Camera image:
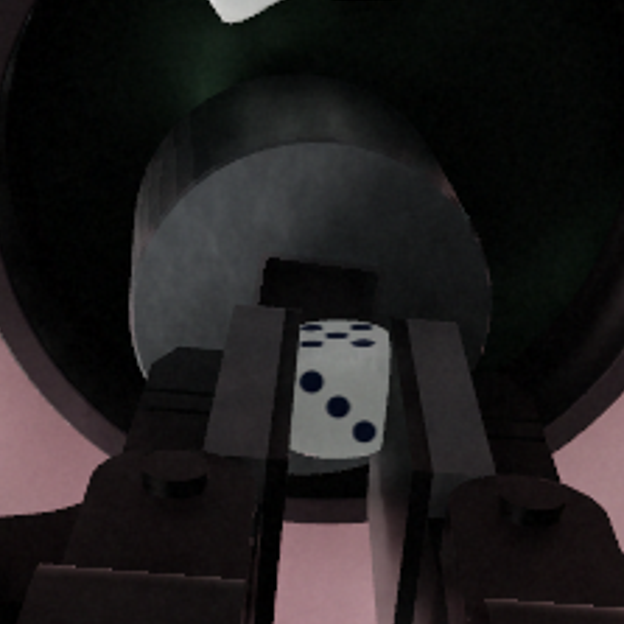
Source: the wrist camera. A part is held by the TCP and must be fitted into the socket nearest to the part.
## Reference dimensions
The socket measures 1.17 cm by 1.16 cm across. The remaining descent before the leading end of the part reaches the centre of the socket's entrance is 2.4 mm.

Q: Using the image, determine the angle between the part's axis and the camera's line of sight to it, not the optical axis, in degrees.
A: 19°

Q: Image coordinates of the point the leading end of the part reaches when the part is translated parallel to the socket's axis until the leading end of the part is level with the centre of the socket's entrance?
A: (334, 360)

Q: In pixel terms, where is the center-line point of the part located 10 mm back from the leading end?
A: (338, 403)

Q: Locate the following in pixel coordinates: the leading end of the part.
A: (336, 370)

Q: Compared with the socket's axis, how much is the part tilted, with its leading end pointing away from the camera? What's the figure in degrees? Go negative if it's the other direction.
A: 7

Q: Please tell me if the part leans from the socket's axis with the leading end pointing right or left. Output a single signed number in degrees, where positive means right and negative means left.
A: 4

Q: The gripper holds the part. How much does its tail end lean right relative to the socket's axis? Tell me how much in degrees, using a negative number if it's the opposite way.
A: -4

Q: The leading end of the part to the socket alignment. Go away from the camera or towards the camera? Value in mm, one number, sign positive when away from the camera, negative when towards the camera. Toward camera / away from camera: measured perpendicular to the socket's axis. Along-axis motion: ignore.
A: -5

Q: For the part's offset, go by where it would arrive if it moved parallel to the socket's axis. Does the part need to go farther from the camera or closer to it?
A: Closer to the camera, by 5 mm.

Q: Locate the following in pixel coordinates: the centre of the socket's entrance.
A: (313, 317)

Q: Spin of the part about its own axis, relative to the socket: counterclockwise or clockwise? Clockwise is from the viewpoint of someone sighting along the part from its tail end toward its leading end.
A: counterclockwise

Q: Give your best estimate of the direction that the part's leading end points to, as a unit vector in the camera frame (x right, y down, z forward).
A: [-0.03, -0.37, 0.93]

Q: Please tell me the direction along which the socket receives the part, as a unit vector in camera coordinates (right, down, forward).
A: [-0.12, -0.46, 0.88]

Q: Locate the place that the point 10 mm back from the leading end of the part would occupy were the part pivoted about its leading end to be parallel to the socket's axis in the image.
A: (346, 413)

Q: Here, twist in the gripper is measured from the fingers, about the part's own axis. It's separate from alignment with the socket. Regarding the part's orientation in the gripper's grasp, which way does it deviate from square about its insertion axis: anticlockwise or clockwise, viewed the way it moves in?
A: Anticlockwise

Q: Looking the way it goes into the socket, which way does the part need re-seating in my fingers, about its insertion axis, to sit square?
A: Clockwise
